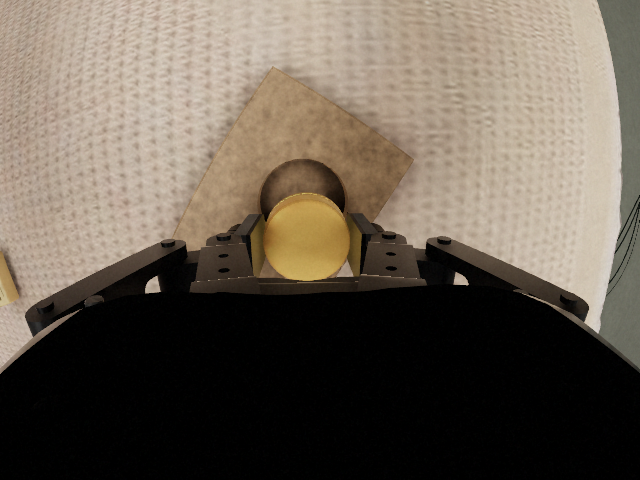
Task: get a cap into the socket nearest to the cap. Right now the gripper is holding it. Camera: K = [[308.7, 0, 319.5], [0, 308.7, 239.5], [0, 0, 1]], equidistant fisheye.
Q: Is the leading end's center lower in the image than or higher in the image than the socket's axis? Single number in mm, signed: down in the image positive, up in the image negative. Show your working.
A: Leading end at (305, 231), socket at (302, 204)
Gap along the axis ≈ 3.6 mm
Pushed straight in, it lands at (305, 230)
Its miss has a component of 25.8 px down in the image
Scale that way ≈ 1.97 px/mm
Offset = 25.8 / 1.97 = 13.1 mm
Answer: 13.1

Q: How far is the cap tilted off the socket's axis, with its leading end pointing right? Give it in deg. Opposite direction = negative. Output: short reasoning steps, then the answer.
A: Leading end at (305, 231)
10 mm back along its center line: (306, 238)
If it were straight, that would be at (306, 236)
The difference has a component of 0.1 px right
At about 2.16 px/mm, that's 0.1 / 2.16 = 0.0 mm
Its rear end leans asin(0.0 / 10) = 0° that way
Answer: 0

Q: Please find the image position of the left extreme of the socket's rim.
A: (257, 205)

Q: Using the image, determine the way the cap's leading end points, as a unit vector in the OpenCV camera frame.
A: [-0.07, -0.32, 0.95]
